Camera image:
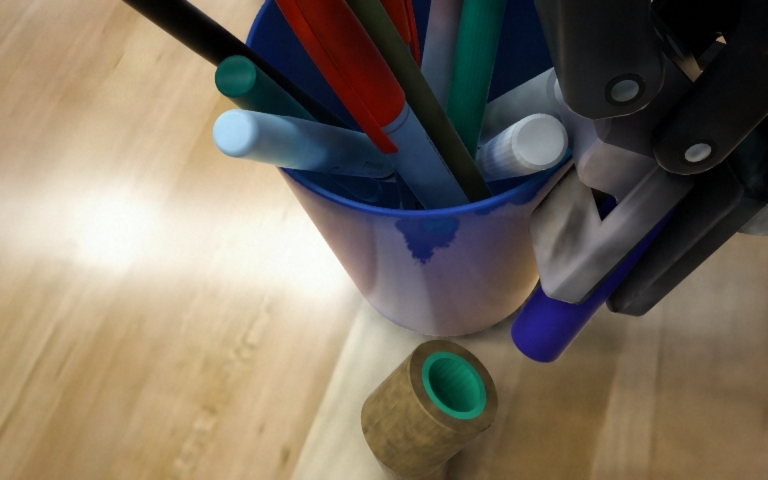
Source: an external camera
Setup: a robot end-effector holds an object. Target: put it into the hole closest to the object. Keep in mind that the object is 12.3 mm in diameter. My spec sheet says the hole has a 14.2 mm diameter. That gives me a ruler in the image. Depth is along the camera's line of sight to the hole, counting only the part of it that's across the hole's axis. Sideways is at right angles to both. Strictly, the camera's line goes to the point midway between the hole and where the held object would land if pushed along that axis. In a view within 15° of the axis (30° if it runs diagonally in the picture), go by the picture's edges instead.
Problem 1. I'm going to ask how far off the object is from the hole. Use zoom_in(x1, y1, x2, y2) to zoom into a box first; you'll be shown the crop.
zoom_in(370, 240, 590, 460)
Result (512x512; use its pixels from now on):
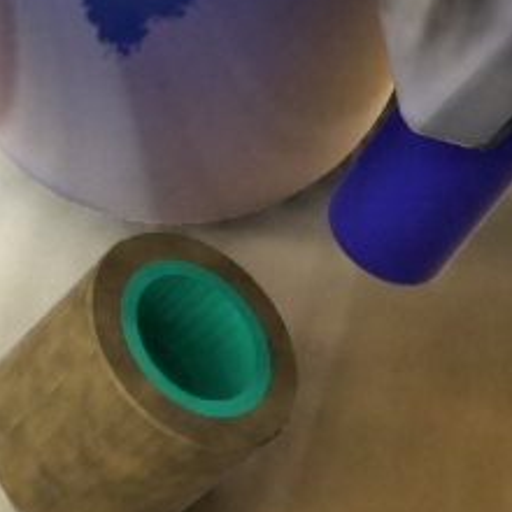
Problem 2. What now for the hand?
Tilt the object's tail end 9° toward the bottom of the picture, pivoting on its leading end. Move the object 4.5 mm toward the top of the picture and 2.8 mm to the near side. Then guide it straight in.
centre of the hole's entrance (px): (196, 336)
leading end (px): (383, 236)
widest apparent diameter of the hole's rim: 144 px
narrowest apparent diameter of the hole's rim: 98 px
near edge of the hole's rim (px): (158, 369)
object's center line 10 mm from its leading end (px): (436, 167)
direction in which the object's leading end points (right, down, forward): [-0.37, 0.70, 0.62]
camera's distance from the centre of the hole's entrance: 20.1 cm
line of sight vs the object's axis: 52°
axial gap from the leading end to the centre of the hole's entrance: 24.2 mm
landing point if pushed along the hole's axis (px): (240, 358)
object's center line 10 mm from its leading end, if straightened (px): (449, 179)
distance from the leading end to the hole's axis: 5.3 mm
